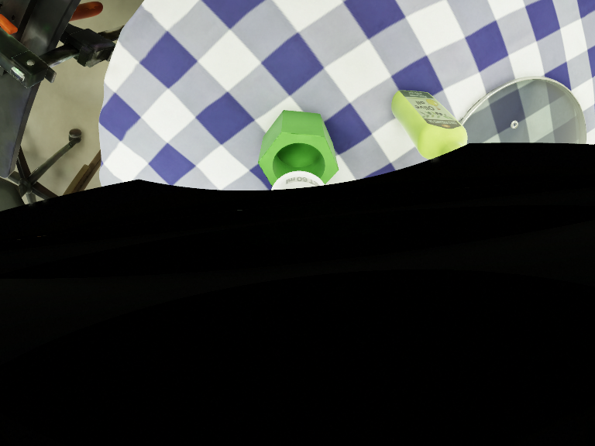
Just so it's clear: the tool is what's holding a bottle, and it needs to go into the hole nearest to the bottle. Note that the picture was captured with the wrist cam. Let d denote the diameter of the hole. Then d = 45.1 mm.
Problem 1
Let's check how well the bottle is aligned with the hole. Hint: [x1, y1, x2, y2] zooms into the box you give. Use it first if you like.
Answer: [210, 130, 360, 280]
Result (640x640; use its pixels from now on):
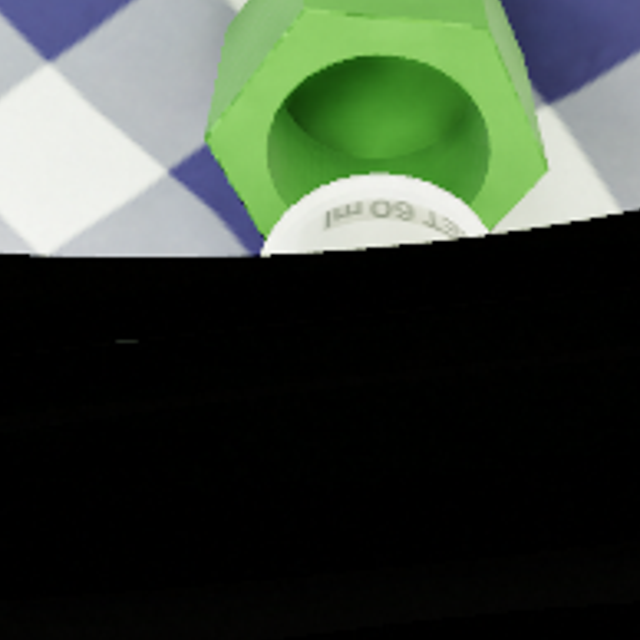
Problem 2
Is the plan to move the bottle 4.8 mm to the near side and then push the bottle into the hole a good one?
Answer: No. Tilt the bottle's back end 13° to the far side, pivoting on its leading end. Then make that move, and guide it straight in.
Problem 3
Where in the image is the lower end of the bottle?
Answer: [379, 290]
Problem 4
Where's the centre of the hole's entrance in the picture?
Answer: [378, 154]
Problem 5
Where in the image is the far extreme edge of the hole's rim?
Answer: [380, 246]
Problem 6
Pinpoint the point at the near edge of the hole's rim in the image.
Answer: [376, 54]
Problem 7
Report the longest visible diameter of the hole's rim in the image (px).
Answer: 224
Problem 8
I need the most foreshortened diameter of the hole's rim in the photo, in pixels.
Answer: 190
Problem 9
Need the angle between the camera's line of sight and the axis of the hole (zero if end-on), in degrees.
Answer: 31
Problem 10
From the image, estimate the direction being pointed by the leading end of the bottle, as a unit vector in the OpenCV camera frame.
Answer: [-0.01, -0.49, 0.87]
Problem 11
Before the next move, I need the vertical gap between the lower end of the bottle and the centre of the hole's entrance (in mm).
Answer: 39.0
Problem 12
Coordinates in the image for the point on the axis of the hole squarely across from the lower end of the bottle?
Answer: [380, 268]
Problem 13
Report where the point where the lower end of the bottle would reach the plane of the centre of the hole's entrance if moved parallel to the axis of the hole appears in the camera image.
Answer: [377, 174]
